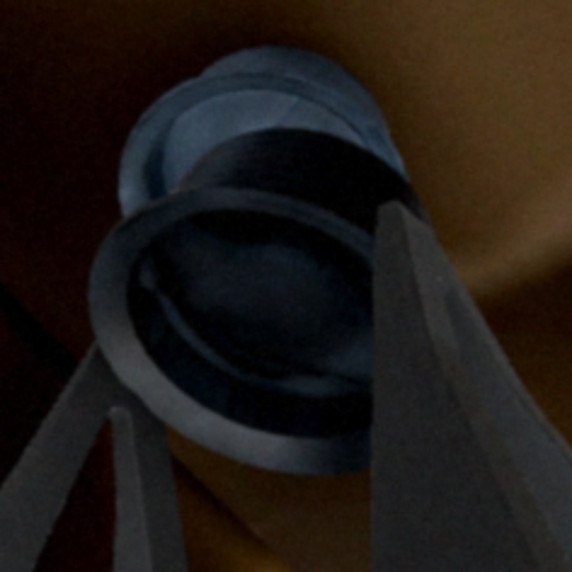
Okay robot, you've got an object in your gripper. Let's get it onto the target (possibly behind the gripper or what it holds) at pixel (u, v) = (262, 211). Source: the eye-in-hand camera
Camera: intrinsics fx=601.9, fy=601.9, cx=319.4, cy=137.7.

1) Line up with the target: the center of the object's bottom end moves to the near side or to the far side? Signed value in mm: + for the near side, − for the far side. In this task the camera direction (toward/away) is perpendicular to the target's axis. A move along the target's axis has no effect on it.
2.4
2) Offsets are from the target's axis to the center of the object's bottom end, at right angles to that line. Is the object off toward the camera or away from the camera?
away from the camera
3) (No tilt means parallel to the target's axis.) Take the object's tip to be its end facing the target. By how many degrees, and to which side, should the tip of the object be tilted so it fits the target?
7° to the left
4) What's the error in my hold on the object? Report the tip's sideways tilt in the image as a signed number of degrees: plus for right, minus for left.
7°
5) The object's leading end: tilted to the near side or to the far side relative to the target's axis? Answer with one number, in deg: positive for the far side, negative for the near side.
-5
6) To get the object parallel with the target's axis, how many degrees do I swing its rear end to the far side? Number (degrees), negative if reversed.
-5
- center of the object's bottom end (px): (304, 242)
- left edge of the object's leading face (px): (182, 200)
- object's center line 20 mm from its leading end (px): (282, 297)
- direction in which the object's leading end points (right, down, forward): [0.22, -0.46, 0.86]
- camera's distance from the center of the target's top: 15.7 cm
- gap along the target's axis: 5.2 mm
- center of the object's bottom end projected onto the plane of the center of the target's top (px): (307, 230)
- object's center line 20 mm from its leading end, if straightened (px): (294, 295)
